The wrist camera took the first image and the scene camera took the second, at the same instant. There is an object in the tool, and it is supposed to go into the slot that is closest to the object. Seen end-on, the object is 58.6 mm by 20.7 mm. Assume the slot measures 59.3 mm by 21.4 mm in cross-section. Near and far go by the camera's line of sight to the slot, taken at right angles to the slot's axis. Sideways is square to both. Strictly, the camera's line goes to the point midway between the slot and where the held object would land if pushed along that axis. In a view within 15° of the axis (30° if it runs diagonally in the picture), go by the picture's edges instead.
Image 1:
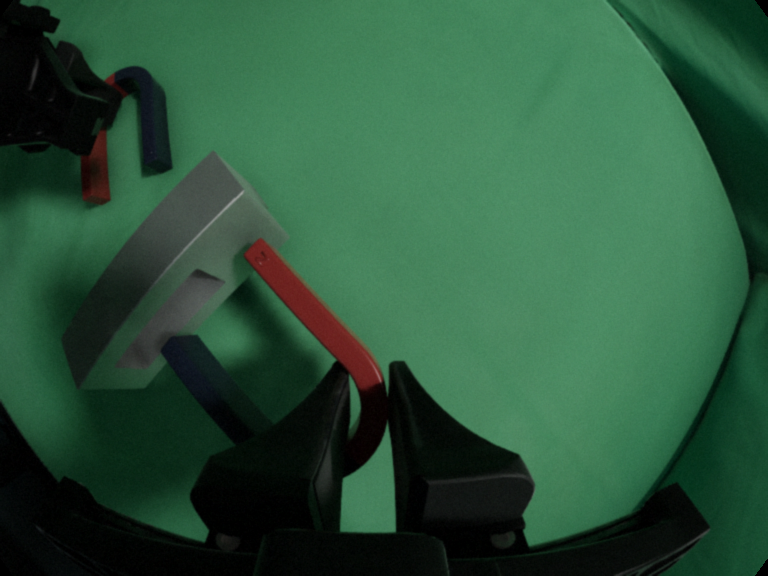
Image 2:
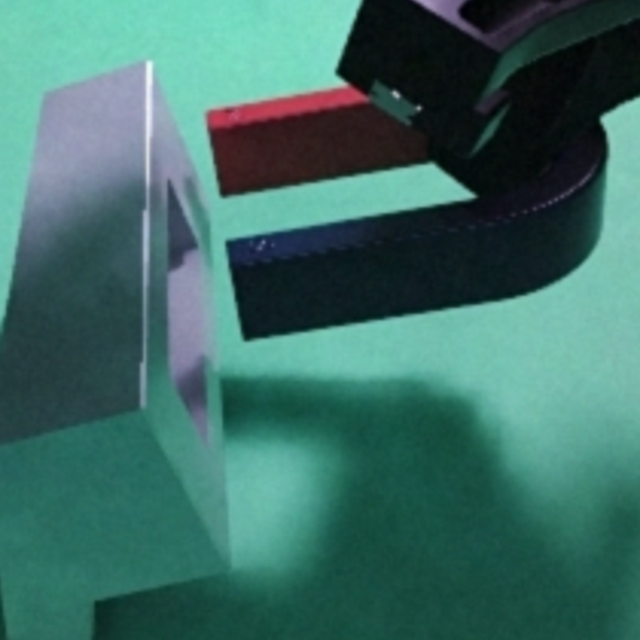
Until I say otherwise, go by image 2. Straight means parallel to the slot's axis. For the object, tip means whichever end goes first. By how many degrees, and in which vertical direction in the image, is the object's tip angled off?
6° up

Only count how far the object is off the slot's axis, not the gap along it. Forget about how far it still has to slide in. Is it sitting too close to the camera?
No

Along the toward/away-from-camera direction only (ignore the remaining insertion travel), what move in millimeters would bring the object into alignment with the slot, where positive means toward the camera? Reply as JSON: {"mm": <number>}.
{"mm": 20.8}

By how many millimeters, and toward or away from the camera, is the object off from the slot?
20.8 mm away from the camera.

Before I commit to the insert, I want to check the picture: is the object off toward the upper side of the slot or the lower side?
It's off toward the upper side in the picture.

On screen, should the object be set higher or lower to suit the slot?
lower

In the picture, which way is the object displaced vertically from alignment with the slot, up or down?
Up

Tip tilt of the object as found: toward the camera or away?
As found, the tip is tilted 8° toward the camera.
